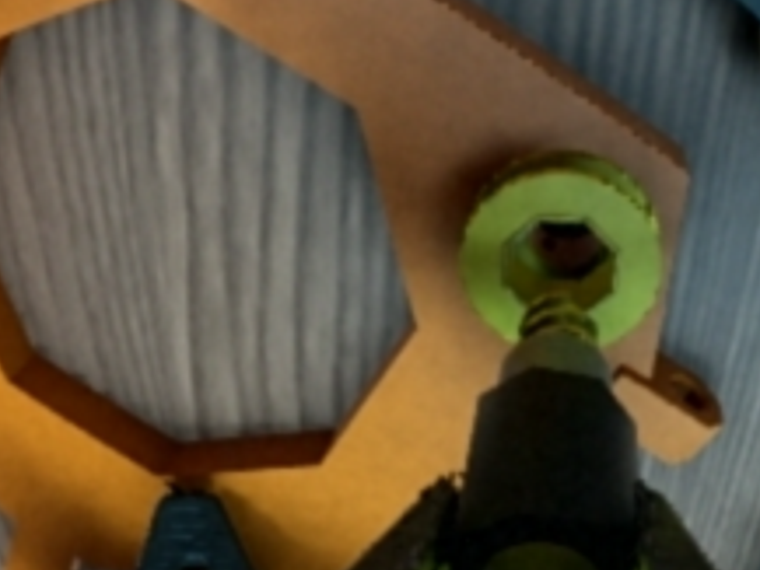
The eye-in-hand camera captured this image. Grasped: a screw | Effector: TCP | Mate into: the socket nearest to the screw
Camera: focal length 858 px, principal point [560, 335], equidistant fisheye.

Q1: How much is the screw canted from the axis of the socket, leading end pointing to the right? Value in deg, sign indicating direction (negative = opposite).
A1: -1
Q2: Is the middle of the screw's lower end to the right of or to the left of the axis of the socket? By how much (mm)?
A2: right, 0.7 mm
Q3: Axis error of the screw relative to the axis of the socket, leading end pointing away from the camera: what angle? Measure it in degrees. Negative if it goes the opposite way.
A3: -1
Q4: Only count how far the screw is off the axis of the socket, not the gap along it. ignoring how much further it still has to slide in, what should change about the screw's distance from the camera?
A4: make it closer
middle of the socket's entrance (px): [560, 269]
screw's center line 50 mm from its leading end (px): [543, 560]
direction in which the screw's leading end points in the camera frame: [0.03, -0.54, 0.84]
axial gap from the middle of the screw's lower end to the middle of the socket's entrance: 11.6 mm
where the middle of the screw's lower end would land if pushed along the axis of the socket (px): [562, 286]
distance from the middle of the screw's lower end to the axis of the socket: 3.2 mm
